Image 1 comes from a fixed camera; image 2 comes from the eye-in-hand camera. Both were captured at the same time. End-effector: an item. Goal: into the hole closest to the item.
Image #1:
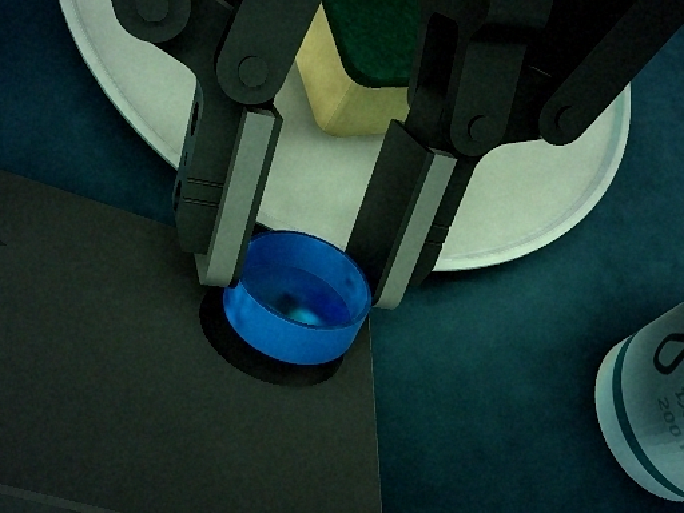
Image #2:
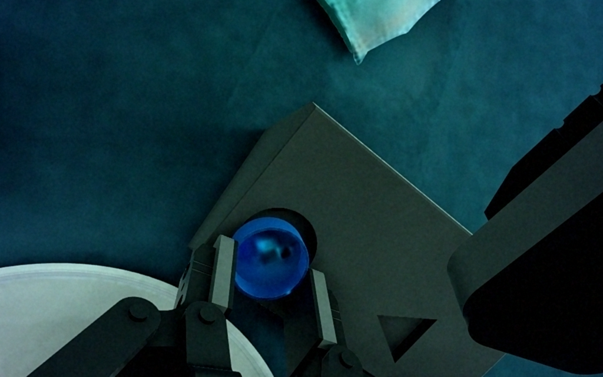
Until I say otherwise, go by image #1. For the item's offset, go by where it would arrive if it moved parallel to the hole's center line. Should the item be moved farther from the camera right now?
No
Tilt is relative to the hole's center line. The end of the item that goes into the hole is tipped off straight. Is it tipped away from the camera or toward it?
away
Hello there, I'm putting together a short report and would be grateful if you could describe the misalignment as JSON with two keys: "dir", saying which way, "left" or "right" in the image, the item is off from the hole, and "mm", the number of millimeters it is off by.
{"dir": "right", "mm": 1.6}
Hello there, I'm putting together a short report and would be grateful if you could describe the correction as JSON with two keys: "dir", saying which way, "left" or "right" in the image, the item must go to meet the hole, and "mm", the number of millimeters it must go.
{"dir": "left", "mm": 1.6}
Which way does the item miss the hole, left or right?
right
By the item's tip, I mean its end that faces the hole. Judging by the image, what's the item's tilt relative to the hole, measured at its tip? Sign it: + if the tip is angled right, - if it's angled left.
2°
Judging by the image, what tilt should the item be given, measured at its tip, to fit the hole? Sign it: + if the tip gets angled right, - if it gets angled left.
-2°
